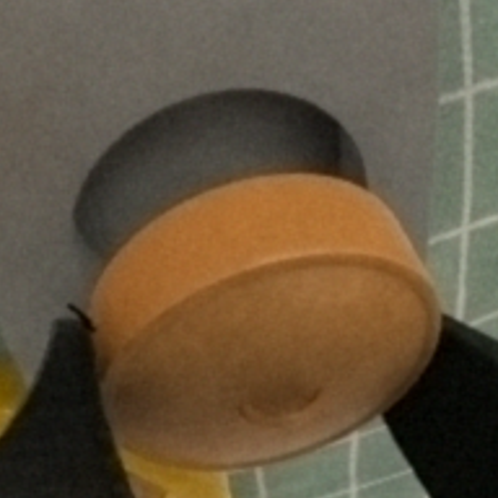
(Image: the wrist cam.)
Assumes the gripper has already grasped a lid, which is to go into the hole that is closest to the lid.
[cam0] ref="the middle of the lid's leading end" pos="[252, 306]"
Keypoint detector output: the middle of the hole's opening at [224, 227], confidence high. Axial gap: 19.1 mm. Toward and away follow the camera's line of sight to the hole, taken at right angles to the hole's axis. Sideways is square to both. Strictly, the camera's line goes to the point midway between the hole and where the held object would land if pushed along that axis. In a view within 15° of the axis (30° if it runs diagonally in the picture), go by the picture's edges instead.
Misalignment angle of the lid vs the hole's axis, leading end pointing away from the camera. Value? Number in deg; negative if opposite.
-3
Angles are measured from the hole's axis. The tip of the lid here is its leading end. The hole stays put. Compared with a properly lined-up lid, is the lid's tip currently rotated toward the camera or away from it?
The tip is rotated 3° toward the camera.
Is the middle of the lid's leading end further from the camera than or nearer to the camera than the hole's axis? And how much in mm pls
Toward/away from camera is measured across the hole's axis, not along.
further, 3.9 mm
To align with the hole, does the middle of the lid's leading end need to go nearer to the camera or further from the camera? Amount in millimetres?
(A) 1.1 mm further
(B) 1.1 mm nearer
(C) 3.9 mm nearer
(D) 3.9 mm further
C
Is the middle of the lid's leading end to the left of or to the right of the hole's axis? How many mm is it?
right, 0.4 mm
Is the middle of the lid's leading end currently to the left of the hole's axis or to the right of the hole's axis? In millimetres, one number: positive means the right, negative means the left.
0.4
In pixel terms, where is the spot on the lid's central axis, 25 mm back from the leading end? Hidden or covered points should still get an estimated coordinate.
[286, 419]
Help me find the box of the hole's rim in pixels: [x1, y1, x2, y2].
[70, 88, 367, 332]
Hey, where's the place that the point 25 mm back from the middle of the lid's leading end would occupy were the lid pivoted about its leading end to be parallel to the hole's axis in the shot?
[286, 415]
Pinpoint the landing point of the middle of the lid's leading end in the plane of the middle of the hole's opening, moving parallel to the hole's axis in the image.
[230, 240]
